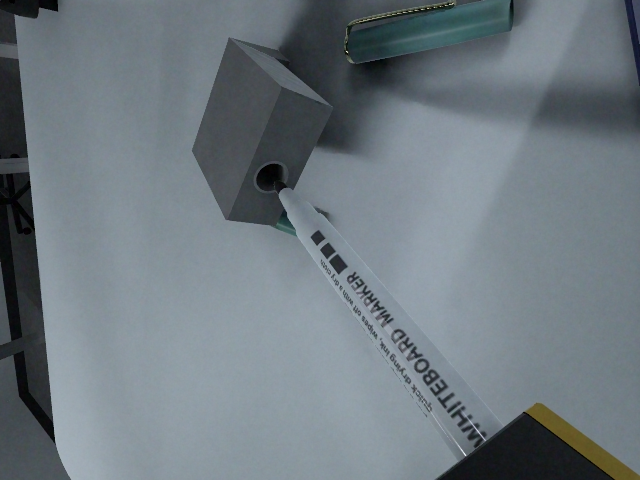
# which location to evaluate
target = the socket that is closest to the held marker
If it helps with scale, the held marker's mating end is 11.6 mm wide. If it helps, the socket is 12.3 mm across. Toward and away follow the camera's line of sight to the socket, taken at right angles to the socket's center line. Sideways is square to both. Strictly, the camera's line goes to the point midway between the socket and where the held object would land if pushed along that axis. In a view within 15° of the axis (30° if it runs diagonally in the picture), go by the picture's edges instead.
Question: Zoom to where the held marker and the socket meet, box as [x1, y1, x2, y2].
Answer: [210, 130, 340, 260]
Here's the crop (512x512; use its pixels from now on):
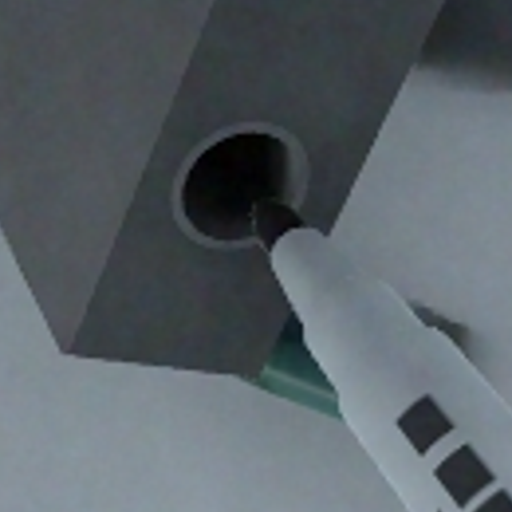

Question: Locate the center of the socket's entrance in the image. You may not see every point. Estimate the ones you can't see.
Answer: (241, 187)

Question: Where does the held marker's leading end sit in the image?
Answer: (260, 204)

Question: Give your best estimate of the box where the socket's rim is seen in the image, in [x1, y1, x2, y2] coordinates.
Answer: [182, 132, 299, 240]

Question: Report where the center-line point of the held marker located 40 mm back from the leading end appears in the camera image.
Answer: (458, 458)

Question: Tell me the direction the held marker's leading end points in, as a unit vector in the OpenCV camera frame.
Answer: [-0.48, -0.61, 0.63]

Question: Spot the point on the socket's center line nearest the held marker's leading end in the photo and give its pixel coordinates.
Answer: (247, 196)

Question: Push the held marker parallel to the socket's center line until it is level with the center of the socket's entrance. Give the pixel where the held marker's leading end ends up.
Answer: (253, 195)

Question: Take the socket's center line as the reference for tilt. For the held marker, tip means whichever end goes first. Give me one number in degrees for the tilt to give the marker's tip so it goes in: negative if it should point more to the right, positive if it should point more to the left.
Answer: -1.6°

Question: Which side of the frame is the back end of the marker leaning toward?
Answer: Right

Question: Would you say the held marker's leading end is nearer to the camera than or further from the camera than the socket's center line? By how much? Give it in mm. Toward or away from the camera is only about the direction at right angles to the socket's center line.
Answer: further, 1.7 mm

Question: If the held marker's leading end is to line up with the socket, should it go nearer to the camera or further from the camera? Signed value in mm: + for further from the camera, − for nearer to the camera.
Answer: -1.7

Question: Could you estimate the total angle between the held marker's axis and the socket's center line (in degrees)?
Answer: 1.8 deg
